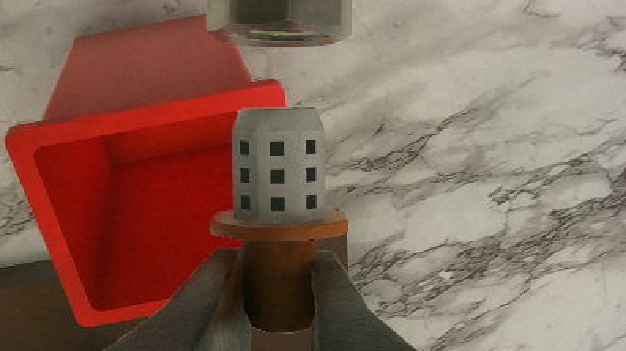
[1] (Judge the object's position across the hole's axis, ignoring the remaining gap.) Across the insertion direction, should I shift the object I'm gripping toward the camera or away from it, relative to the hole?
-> I should shift it away from the camera.
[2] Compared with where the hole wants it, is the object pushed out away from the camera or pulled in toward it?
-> Pulled in
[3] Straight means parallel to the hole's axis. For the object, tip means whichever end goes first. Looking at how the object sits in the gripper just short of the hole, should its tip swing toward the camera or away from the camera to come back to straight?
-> Its tip should swing 4.1° away from the camera.
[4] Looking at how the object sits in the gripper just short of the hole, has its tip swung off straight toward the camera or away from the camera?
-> Its tip has swung 4.1° toward the camera.
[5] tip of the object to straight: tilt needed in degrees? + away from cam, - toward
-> +4.1°
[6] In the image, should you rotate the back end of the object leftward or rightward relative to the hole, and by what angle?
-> Leftward, 1.6°
